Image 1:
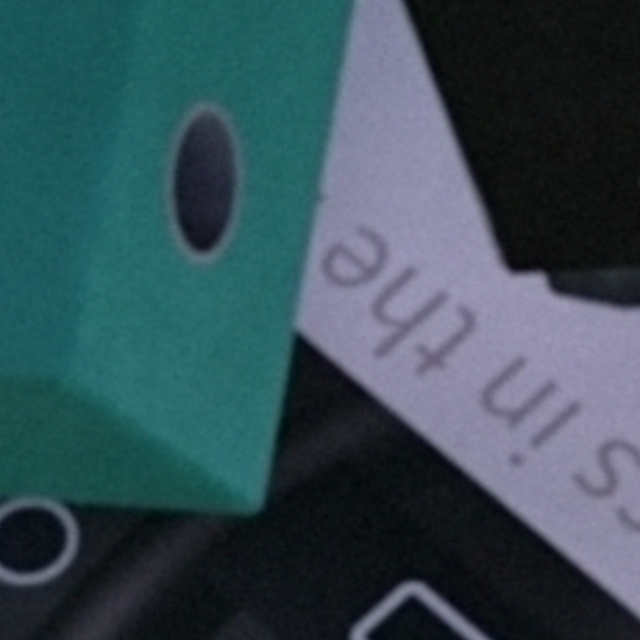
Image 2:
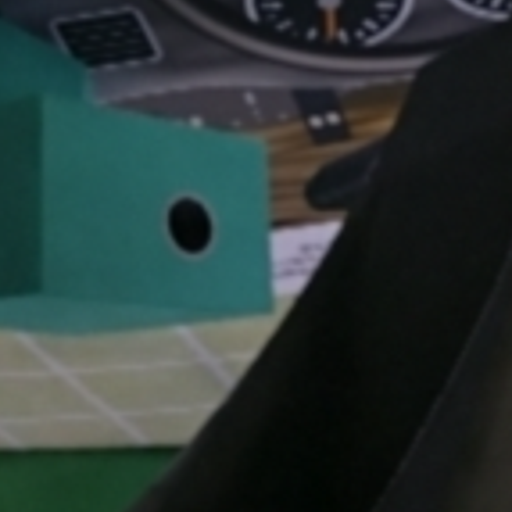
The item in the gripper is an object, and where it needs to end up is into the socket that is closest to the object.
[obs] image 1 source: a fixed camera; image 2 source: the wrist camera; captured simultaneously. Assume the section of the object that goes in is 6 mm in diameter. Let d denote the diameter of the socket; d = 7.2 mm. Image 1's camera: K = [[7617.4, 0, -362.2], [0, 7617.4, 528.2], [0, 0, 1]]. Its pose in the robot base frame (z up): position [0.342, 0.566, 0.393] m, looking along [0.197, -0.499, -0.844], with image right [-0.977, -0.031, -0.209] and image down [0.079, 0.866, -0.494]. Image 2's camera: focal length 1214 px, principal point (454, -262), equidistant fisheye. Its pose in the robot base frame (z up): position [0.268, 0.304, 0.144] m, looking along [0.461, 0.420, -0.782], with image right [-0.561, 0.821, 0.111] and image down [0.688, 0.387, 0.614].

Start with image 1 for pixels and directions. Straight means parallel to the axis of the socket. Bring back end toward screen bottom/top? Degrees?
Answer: Toward screen bottom, 7°
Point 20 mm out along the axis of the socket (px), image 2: (306, 200)
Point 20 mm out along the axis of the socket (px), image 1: (568, 198)
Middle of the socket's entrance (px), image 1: (204, 182)
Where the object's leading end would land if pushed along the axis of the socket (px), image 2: (206, 220)
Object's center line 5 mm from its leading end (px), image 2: (344, 183)
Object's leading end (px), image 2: (318, 195)
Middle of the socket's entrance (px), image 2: (190, 225)
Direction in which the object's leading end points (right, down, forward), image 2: [-0.66, 0.52, 0.54]
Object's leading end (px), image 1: (552, 255)
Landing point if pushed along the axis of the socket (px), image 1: (203, 239)
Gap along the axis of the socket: 0.0192 m
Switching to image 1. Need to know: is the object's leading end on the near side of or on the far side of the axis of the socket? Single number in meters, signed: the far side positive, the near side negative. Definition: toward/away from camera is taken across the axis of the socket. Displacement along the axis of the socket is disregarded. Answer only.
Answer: 0.0001
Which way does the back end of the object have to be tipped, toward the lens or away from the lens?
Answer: Toward the lens
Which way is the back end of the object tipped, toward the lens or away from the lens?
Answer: Away from the lens
